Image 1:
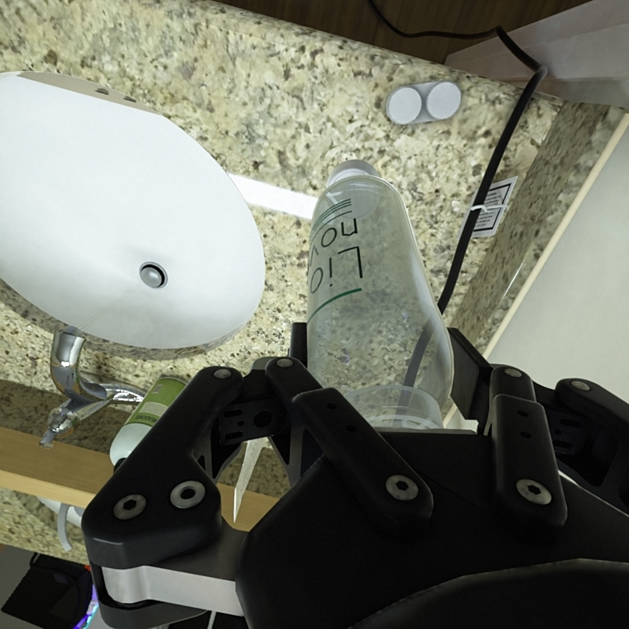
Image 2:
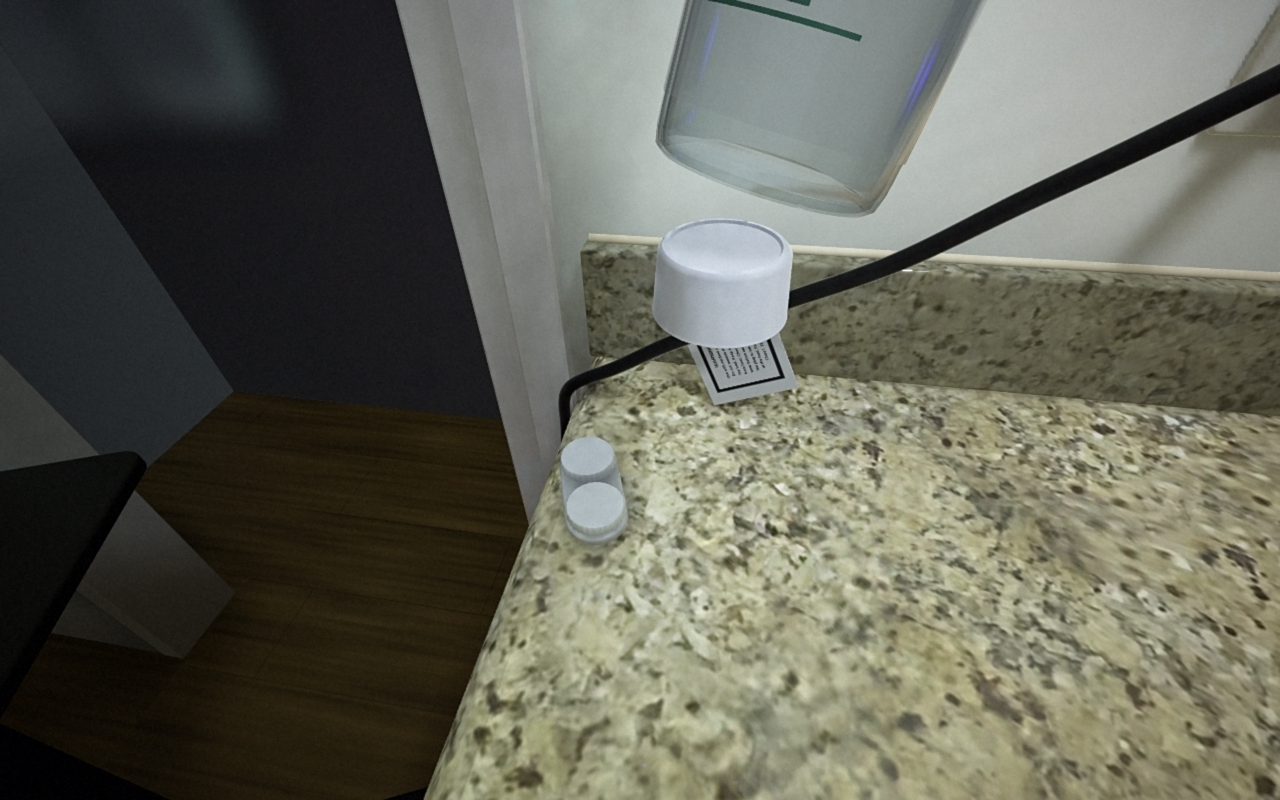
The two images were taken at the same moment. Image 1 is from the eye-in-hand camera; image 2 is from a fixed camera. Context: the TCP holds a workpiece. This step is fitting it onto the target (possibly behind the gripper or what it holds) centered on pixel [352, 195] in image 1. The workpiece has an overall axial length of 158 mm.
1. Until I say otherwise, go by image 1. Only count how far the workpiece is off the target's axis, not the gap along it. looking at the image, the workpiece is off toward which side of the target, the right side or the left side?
the right side
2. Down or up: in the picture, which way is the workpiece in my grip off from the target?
down
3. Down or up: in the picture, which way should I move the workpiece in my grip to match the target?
up
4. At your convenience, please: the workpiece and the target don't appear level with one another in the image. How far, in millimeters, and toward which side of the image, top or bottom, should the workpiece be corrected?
Toward the top, 8.7 mm
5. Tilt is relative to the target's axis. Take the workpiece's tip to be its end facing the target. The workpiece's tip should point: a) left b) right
b
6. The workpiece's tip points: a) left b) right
a
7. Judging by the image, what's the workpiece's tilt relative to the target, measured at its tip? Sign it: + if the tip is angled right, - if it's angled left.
-6°
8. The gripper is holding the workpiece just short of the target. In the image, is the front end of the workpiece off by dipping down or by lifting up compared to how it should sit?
up
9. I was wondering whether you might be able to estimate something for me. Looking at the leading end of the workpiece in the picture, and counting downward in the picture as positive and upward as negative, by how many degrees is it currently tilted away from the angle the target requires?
-16°
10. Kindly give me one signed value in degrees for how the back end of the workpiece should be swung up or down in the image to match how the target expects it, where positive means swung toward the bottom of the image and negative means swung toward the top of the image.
-16°
